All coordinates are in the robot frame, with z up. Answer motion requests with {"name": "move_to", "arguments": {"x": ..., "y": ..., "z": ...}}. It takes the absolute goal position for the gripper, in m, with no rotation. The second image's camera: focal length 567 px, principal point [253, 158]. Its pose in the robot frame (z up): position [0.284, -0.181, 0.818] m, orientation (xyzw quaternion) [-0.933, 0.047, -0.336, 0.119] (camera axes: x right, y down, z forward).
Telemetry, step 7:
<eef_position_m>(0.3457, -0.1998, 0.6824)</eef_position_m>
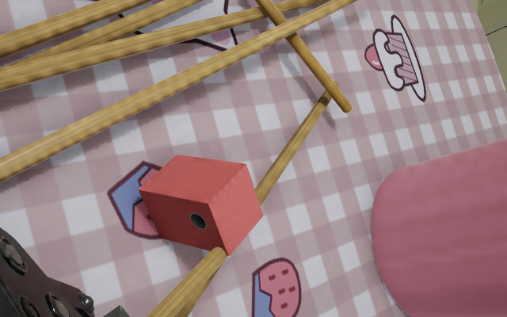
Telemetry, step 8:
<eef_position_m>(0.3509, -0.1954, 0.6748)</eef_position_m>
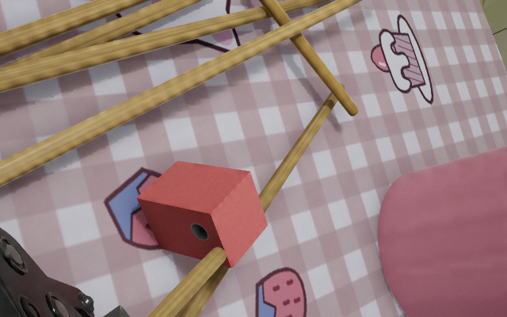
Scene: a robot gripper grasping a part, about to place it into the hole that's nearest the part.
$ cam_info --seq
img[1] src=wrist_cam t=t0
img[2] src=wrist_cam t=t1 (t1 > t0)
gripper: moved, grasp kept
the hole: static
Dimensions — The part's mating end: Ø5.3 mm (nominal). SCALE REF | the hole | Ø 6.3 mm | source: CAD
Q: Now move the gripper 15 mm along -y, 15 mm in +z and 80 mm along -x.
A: {"name": "move_to", "arguments": {"x": 0.2709, "y": -0.2104, "z": 0.6898}}

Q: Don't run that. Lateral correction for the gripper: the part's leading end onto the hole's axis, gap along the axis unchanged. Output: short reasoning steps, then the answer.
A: Now at (0.3509, -0.1954, 0.6748)
Move by (-0.0045, 0.0064, -0.0062)
x: 0.3509 - 0.0045 = 0.3464
y: -0.1954 + 0.0064 = -0.1890
z: 0.6748 - 0.0062 = 0.6686
=> {"name": "move_to", "arguments": {"x": 0.3464, "y": -0.1890, "z": 0.6686}}

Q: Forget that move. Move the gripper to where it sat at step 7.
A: {"name": "move_to", "arguments": {"x": 0.3457, "y": -0.1998, "z": 0.6824}}
